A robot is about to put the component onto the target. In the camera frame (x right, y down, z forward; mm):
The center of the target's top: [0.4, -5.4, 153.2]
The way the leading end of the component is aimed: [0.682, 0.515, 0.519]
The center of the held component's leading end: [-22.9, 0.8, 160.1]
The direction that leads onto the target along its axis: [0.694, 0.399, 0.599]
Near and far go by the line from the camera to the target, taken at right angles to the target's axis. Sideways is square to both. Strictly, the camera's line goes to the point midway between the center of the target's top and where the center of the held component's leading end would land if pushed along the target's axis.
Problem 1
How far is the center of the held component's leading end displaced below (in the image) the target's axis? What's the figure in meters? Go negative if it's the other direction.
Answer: +0.017

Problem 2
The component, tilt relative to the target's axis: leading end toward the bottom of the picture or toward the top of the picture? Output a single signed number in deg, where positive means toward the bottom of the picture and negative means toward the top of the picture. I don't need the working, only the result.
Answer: +6

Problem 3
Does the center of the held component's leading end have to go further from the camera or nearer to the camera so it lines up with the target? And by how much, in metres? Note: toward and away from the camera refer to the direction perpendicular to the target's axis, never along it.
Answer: nearer, 0.016 m

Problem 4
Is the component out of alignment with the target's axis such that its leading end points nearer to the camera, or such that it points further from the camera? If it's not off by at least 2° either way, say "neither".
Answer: nearer
